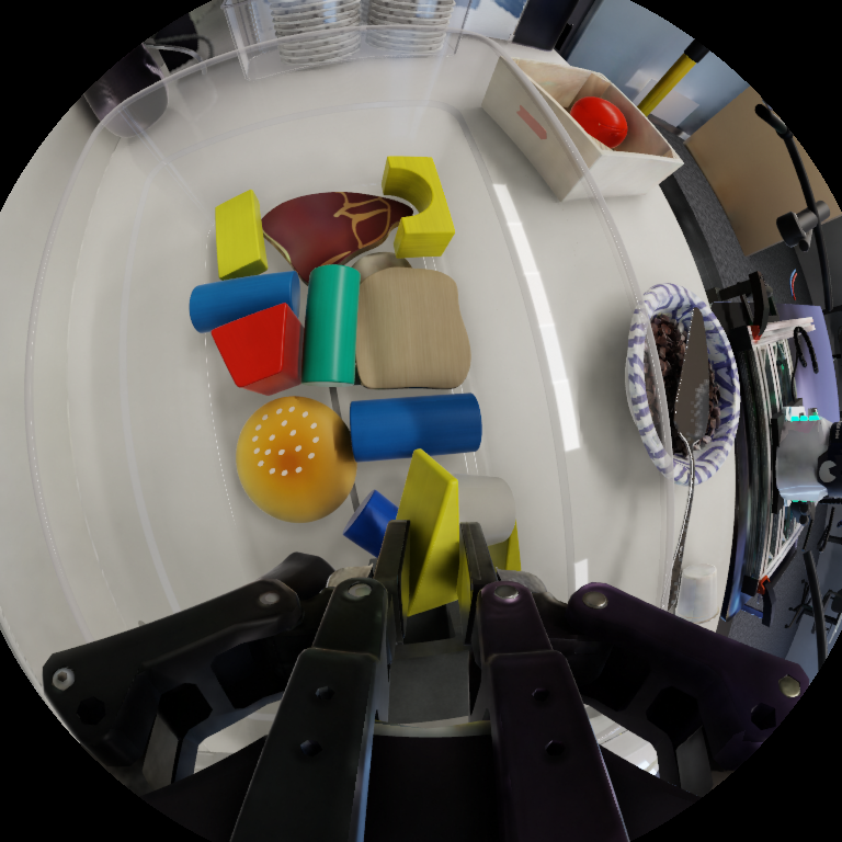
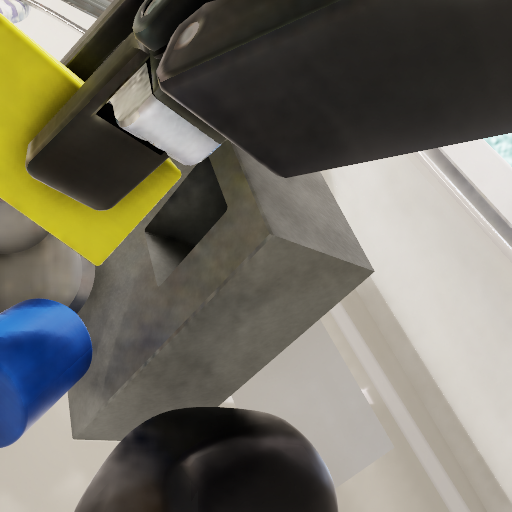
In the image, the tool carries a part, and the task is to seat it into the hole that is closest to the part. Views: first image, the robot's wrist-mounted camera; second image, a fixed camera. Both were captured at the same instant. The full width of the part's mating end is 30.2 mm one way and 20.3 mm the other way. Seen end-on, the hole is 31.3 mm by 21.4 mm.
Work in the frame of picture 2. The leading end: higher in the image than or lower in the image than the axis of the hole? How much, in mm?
0 mm
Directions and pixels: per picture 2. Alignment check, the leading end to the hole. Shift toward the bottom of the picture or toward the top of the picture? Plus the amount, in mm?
0 mm
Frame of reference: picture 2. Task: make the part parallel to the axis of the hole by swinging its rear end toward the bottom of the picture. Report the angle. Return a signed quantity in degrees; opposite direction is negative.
13
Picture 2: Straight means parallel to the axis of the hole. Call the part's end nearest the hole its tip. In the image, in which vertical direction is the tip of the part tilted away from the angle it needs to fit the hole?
Down
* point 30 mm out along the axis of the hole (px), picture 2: x=75, y=184
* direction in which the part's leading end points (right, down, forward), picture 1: [0.09, 0.96, 0.26]
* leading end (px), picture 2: x=126, y=201
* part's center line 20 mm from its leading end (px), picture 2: x=62, y=157
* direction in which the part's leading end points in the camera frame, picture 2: [0.54, 0.40, 0.74]
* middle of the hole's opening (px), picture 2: x=182, y=220
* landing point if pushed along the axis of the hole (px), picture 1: x=424, y=617
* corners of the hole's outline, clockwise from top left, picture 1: x=395, y=601, x=445, y=595, x=456, y=637, x=394, y=645
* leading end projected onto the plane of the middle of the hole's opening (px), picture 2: x=181, y=219
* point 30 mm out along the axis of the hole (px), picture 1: x=412, y=550
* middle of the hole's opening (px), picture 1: x=422, y=618
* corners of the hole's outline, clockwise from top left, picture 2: x=206, y=151, x=228, y=208, x=157, y=288, x=143, y=229
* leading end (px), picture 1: x=418, y=582
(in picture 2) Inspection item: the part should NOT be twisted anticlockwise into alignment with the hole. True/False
True
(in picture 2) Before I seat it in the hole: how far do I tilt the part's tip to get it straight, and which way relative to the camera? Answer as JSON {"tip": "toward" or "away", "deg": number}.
{"tip": "toward", "deg": 9}
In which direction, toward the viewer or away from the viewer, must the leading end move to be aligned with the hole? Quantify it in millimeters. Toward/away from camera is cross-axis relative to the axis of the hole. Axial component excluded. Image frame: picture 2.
1 mm toward
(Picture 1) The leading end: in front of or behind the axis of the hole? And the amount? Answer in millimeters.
0 mm
